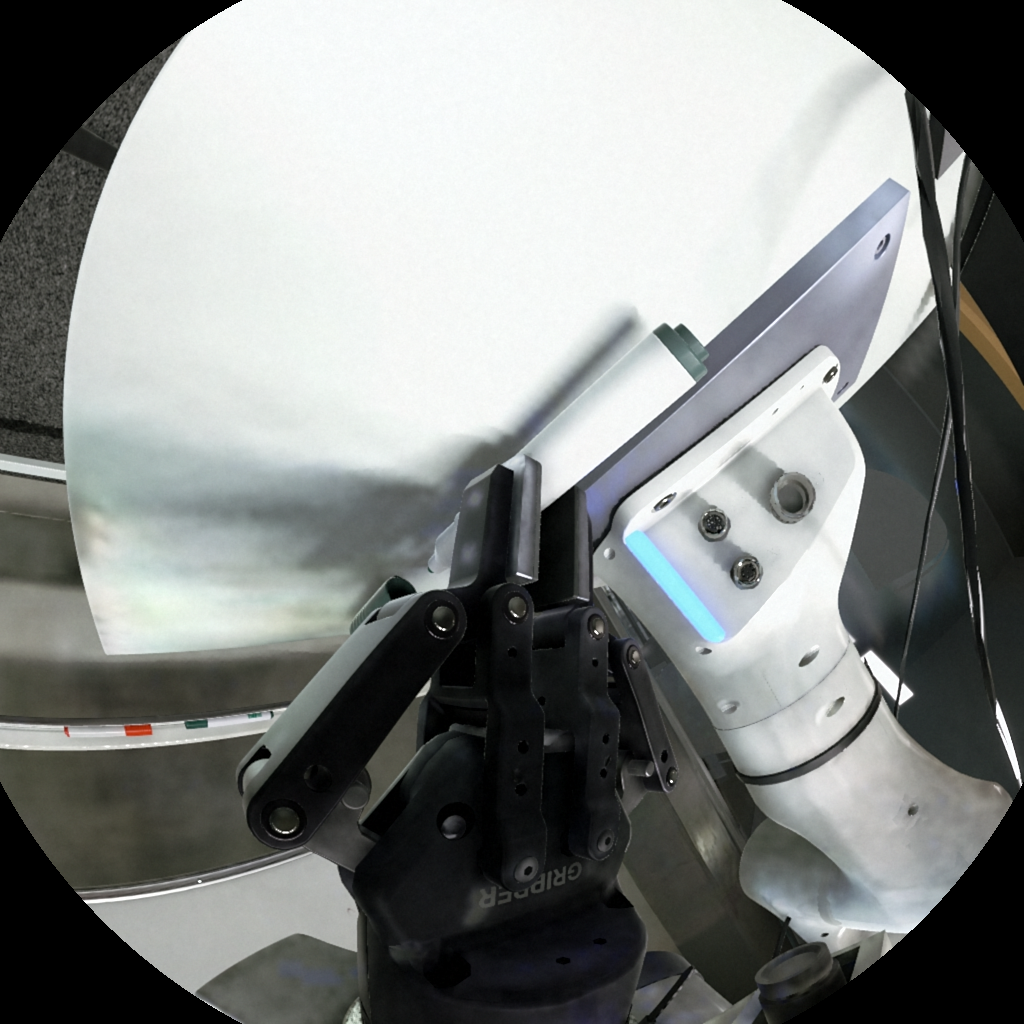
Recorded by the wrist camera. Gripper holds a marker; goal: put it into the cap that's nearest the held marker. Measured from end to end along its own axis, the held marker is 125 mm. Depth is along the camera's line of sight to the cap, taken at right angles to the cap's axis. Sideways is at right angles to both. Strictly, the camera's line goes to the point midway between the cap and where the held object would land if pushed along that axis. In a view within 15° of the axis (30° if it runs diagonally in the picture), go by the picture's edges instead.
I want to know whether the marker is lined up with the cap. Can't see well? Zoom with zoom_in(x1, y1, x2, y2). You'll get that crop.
zoom_in(360, 520, 500, 660)
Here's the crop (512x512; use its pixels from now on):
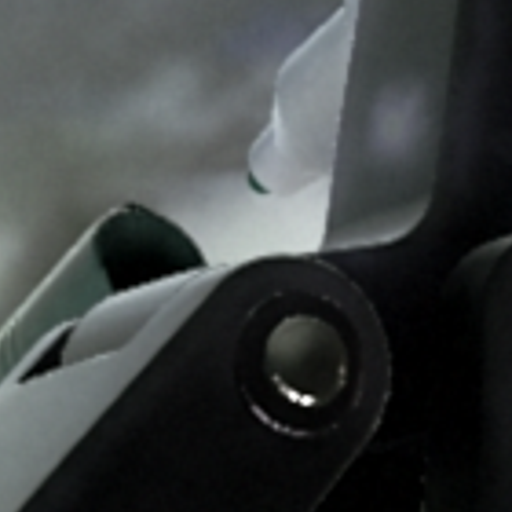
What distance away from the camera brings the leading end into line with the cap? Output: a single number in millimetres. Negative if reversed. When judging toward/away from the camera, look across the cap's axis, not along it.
+2.5
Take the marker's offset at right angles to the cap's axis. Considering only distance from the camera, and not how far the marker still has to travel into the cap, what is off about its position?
It is too close to the camera
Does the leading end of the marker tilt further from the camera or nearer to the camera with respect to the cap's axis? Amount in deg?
6° further
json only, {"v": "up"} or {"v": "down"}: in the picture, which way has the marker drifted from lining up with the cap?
{"v": "down"}
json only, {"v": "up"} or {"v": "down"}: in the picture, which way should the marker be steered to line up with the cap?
{"v": "up"}
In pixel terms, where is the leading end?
[256, 185]
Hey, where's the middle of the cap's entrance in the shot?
[155, 266]
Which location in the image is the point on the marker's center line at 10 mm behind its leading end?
[305, 142]
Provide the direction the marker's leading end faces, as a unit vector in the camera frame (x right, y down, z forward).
[-0.64, 0.55, 0.53]
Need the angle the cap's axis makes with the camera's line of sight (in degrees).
44
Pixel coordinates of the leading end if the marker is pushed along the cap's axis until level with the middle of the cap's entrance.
[155, 287]
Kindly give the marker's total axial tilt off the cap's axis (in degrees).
6
